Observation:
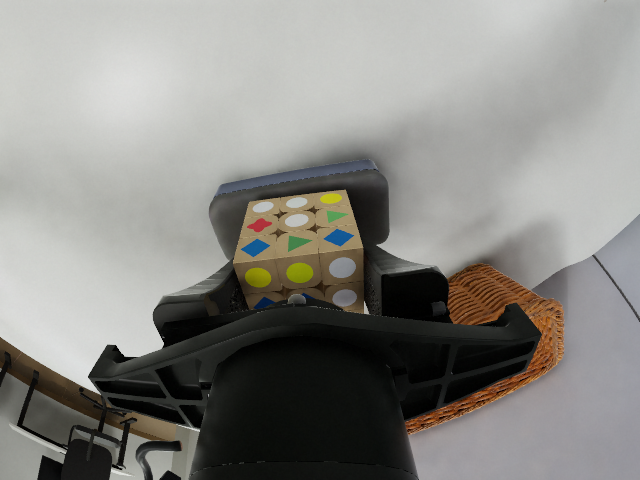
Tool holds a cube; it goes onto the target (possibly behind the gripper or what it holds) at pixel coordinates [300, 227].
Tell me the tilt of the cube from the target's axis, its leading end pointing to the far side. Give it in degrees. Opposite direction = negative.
4.8

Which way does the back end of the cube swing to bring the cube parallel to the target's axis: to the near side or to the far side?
Far side

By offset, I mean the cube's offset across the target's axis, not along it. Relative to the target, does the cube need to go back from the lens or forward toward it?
Forward toward the lens, 2 mm.

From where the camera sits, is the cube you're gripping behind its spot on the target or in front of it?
Behind

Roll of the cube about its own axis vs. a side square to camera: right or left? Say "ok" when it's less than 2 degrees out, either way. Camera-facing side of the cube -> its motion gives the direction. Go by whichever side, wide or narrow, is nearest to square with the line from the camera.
Left

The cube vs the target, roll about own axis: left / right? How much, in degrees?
Right, 3.0 degrees

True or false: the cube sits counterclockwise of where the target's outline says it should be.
False.

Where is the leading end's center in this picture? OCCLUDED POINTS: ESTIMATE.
(303, 235)

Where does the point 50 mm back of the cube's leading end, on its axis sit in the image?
(304, 293)

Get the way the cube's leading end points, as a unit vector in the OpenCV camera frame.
[-0.05, -0.57, 0.82]

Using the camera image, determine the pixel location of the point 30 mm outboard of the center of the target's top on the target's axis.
(302, 260)

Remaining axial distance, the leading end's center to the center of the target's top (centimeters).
0.6 cm

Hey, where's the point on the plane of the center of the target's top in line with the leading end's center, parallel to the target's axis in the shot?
(303, 230)
